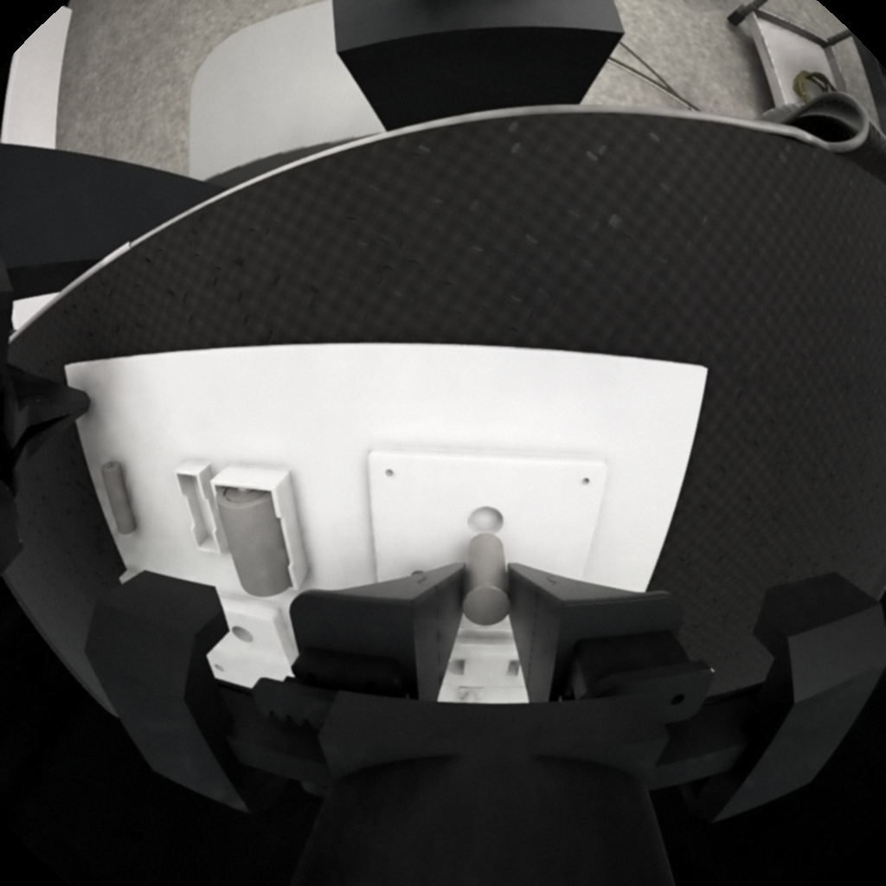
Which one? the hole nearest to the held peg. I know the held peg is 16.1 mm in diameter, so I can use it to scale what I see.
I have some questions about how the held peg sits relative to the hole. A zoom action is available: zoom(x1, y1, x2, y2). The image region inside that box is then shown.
zoom(400, 480, 600, 680)
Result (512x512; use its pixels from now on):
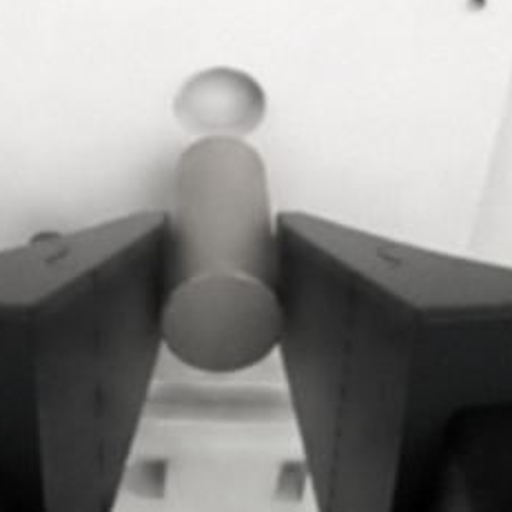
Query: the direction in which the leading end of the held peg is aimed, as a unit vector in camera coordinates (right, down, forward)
[0.09, -0.15, 0.98]
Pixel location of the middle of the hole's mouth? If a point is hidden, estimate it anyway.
[219, 107]
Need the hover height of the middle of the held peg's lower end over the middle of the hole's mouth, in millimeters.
17.1
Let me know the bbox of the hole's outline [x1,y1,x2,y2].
[173, 68, 265, 144]
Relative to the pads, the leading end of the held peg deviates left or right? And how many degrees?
1° left
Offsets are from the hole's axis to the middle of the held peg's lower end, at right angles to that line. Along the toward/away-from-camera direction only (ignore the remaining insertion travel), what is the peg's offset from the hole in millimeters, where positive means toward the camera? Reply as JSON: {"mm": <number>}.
{"mm": -3.3}
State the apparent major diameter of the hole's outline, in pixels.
92
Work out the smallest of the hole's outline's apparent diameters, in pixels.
76
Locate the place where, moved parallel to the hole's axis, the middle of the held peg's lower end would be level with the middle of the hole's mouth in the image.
[218, 121]
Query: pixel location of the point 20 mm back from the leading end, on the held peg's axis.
[220, 227]
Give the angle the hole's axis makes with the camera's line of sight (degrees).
34
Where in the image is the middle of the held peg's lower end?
[220, 176]
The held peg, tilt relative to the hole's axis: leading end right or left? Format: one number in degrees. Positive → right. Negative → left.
0
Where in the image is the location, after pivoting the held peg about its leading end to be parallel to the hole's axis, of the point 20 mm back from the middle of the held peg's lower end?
[222, 252]
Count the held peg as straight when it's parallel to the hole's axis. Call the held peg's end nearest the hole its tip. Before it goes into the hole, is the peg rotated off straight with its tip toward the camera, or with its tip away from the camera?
It's rotated with its tip away from the camera.
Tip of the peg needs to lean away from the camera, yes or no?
No
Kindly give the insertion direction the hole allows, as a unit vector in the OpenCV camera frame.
[0.07, -0.38, 0.92]
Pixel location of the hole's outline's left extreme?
[173, 108]
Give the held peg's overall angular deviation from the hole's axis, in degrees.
14
